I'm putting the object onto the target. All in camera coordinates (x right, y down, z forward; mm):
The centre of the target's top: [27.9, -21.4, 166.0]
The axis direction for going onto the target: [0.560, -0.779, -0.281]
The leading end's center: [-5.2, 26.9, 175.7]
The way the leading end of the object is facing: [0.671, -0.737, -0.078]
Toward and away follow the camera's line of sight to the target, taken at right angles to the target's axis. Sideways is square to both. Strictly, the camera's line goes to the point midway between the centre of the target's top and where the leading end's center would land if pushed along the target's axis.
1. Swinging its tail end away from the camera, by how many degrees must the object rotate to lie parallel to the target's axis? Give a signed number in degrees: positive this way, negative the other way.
+12
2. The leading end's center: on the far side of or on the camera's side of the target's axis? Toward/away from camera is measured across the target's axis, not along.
Camera's side
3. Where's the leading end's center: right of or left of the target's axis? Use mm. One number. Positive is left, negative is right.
-1.8
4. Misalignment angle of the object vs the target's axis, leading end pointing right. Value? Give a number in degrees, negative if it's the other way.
+6
